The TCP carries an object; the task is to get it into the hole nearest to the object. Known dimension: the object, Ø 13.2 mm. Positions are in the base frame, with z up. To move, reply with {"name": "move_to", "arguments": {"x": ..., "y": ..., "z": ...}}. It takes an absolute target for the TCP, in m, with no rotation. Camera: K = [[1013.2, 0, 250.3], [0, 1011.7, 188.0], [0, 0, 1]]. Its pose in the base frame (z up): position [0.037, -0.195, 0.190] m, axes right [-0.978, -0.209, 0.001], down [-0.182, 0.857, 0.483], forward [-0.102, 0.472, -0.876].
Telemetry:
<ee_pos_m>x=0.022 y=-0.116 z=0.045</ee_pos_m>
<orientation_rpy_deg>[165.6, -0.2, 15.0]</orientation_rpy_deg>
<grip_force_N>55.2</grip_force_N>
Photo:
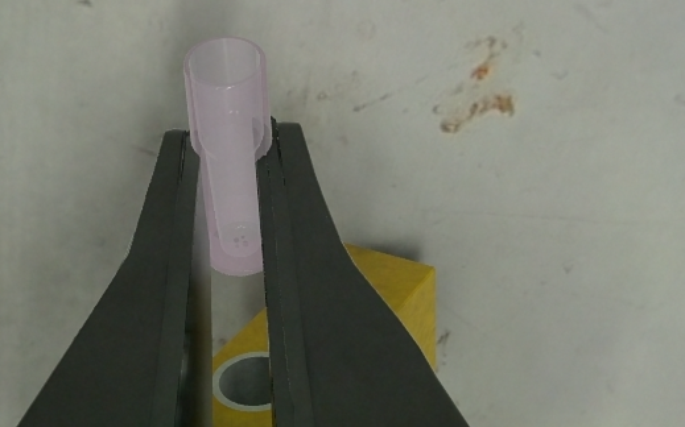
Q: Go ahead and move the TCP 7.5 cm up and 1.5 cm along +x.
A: {"name": "move_to", "arguments": {"x": 0.037, "y": -0.116, "z": 0.120}}
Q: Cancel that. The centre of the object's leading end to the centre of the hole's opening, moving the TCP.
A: {"name": "move_to", "arguments": {"x": 0.013, "y": -0.088, "z": 0.045}}
